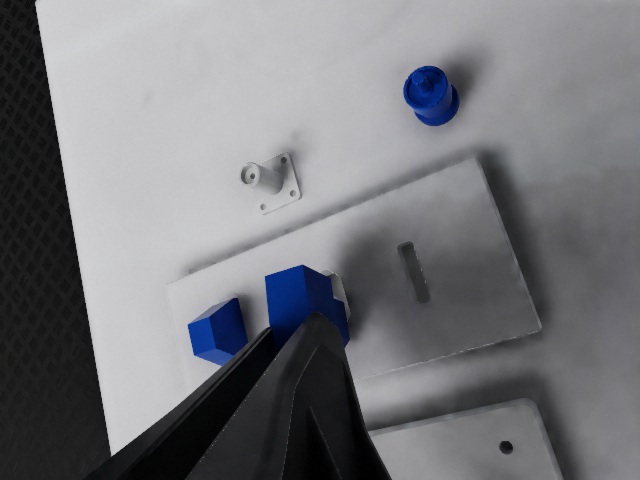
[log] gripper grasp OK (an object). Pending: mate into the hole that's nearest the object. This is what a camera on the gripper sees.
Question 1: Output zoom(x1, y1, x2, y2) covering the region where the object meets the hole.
zoom(260, 240, 440, 420)
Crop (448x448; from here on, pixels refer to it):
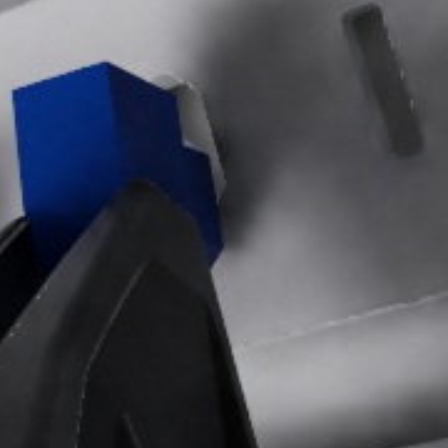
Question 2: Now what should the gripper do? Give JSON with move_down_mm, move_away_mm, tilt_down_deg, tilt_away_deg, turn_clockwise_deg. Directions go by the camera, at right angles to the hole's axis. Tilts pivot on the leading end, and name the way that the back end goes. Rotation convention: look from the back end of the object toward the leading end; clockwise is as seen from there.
{"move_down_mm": -7.2, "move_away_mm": 1.6, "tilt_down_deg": 11, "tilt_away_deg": -1, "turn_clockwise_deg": 0}
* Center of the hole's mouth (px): [176, 149]
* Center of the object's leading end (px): [185, 209]
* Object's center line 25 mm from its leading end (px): [77, 175]
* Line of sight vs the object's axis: 27.4°
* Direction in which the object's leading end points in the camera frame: [0.46, 0.28, 0.84]
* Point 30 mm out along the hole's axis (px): [50, 153]
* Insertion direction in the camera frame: [0.44, 0.09, 0.89]
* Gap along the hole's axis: 2 mm
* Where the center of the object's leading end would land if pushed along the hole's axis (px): [193, 208]
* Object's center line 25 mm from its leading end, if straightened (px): [82, 222]
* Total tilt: 11.2°
